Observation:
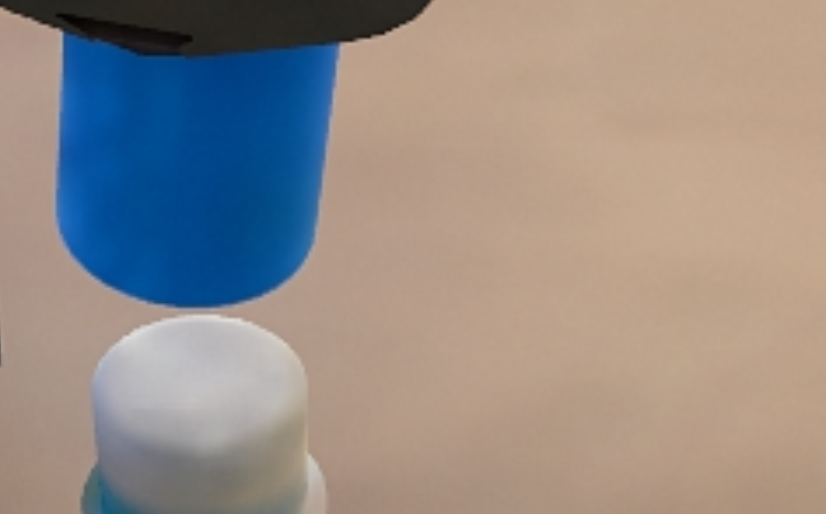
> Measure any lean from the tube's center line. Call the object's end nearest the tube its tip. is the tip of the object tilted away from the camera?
yes

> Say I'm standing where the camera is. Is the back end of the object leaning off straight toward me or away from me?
Toward

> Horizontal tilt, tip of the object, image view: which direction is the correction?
Right
